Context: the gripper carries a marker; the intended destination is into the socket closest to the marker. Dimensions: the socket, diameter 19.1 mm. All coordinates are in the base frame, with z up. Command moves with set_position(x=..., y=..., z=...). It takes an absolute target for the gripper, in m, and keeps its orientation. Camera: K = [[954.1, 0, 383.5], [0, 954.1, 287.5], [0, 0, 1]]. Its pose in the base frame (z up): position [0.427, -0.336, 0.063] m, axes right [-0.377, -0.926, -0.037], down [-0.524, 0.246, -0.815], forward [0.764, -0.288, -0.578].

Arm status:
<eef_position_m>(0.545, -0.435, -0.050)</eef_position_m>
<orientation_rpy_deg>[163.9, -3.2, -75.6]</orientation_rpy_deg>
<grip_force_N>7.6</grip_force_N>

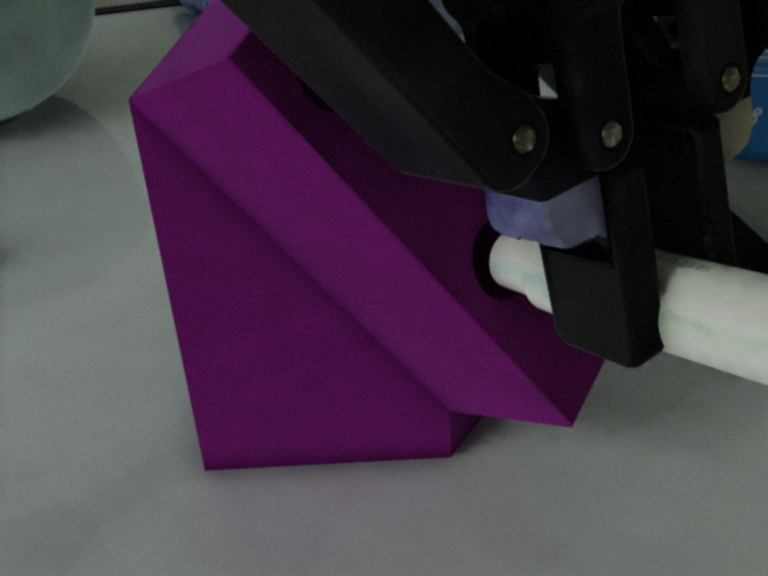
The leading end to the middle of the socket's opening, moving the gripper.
set_position(x=0.547, y=-0.434, z=-0.051)
